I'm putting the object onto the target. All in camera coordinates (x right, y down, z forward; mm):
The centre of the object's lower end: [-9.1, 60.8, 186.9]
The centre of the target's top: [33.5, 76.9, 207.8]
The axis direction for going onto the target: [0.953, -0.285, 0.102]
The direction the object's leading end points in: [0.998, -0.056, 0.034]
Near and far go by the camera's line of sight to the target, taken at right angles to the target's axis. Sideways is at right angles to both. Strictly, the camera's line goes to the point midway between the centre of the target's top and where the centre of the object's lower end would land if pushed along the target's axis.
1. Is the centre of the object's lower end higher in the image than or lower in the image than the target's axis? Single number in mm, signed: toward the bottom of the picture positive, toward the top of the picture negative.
-20.4
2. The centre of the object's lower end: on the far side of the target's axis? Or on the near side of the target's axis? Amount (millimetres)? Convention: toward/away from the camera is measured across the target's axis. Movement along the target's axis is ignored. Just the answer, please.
25.3 mm to the near side
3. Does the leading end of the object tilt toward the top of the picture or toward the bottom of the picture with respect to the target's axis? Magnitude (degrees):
14° down
